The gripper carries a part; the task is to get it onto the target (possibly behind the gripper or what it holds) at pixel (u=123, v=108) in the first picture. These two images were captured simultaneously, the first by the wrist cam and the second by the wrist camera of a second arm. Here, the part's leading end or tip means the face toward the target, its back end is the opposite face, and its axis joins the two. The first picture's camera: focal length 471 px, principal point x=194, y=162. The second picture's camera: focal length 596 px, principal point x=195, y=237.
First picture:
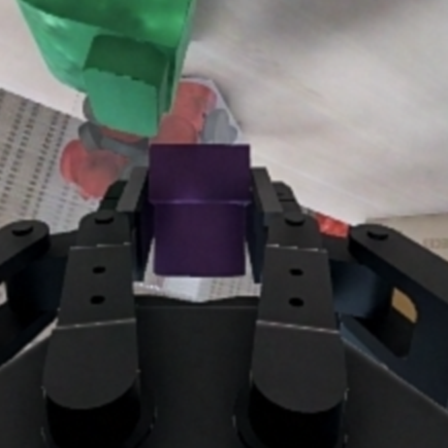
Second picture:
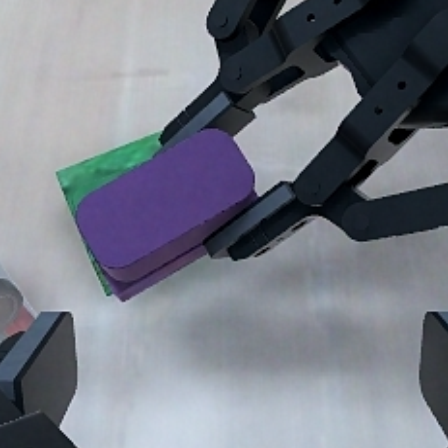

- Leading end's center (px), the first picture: x=199, y=161
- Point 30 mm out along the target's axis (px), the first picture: x=101, y=182
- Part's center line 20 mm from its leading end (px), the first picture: x=199, y=216
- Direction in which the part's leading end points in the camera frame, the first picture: [0.01, -0.99, 0.17]
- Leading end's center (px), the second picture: x=174, y=229
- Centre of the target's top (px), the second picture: x=139, y=189
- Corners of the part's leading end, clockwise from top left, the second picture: x=85, y=236, x=223, y=158, x=263, y=221, x=122, y=303
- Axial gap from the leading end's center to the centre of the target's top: 14.1 mm
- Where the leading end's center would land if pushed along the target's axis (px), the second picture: x=177, y=246
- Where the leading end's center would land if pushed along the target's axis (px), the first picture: x=208, y=126
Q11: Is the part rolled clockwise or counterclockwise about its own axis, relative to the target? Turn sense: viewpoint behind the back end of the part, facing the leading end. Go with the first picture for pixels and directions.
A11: Counterclockwise
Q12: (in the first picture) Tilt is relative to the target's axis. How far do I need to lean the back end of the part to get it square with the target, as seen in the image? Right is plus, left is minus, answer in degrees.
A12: -14°
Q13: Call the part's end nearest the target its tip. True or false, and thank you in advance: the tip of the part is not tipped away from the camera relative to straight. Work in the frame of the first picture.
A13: True
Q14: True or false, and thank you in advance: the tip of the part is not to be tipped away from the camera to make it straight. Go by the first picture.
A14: False
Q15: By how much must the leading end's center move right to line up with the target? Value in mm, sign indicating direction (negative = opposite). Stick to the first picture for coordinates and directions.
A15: -32.6
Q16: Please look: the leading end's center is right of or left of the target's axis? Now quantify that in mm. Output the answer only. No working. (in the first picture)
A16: 32.6 mm right
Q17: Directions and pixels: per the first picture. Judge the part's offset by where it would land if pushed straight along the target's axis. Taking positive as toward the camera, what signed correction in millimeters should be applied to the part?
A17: -5.8 mm
